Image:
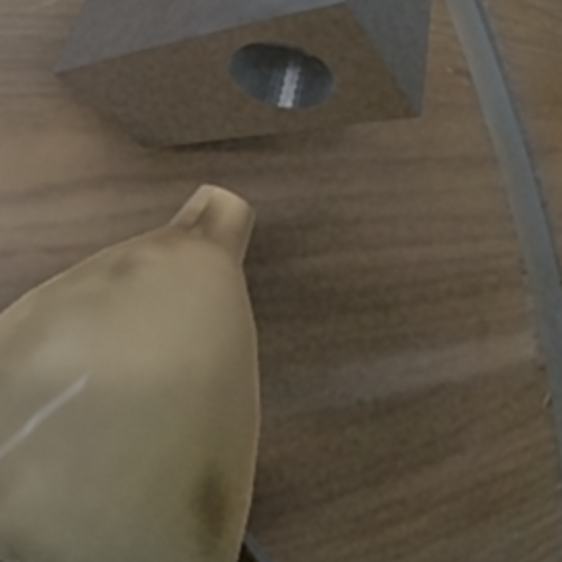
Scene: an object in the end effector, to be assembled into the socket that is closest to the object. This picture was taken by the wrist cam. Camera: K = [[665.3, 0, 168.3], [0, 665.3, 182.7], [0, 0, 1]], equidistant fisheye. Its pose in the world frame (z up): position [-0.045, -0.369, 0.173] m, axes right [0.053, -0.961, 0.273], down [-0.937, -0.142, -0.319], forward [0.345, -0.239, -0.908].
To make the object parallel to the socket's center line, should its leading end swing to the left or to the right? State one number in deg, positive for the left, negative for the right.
12

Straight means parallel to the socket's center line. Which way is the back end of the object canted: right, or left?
It's canted left.

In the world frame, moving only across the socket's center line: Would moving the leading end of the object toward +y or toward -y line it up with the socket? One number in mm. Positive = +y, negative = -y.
-3.5

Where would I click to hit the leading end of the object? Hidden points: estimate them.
(230, 197)

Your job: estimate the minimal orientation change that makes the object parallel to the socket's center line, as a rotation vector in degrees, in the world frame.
[2, 8, 10]

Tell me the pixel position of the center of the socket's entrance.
(281, 76)

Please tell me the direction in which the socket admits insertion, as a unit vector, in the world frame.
[0.97, -0.24, 0.00]

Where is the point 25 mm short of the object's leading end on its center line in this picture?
(168, 311)

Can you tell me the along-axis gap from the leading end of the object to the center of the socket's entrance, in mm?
30.2 mm

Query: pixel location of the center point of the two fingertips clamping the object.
(51, 490)

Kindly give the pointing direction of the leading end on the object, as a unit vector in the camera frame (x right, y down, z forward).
[0.47, -0.83, 0.28]

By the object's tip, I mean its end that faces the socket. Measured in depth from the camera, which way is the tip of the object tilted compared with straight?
Toward the camera

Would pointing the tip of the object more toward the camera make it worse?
Yes

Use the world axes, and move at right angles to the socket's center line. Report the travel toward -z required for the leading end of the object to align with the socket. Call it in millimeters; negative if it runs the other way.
-1.2

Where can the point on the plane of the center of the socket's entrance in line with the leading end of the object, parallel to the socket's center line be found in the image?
(264, 72)

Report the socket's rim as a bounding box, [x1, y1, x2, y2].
[228, 42, 335, 107]

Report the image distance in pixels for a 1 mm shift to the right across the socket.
4.7
